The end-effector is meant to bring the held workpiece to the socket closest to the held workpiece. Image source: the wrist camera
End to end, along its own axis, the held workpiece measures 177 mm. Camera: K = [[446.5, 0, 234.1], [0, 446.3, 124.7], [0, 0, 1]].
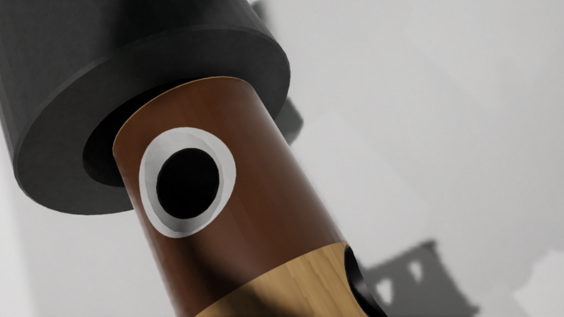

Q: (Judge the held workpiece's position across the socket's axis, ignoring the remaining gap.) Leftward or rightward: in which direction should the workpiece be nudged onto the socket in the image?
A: Leftward

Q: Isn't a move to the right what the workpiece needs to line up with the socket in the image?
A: No

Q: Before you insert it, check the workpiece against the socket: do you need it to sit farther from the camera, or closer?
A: Farther

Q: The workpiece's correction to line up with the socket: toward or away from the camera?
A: Away

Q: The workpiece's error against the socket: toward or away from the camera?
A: Toward
